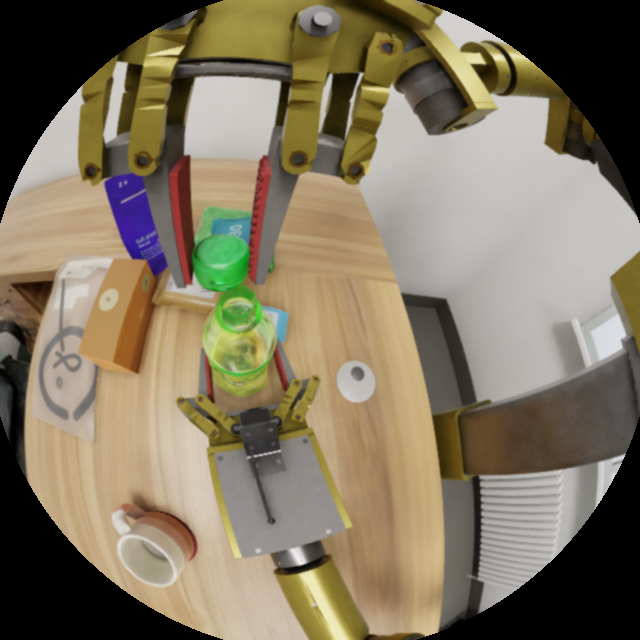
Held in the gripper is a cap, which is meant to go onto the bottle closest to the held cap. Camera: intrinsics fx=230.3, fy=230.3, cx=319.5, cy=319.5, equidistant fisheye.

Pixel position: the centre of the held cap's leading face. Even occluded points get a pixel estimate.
[221, 273]
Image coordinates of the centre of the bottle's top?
[238, 300]
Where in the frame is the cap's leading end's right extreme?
[247, 272]
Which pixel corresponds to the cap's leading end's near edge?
[221, 292]
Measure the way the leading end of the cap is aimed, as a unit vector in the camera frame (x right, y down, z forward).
[-0.26, 0.60, 0.76]
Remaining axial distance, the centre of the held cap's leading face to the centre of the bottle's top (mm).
24.1 mm
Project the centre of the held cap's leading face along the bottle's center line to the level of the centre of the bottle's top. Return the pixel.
[223, 297]
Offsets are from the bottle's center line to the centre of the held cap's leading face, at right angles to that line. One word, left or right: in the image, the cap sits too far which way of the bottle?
left
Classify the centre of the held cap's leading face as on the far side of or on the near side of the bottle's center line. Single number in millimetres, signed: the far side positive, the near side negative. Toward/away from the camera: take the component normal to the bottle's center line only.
3.3
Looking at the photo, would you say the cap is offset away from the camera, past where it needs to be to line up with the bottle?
Yes
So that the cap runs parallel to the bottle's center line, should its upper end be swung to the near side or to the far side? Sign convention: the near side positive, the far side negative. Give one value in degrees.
10
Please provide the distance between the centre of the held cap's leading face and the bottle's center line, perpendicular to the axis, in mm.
9.6
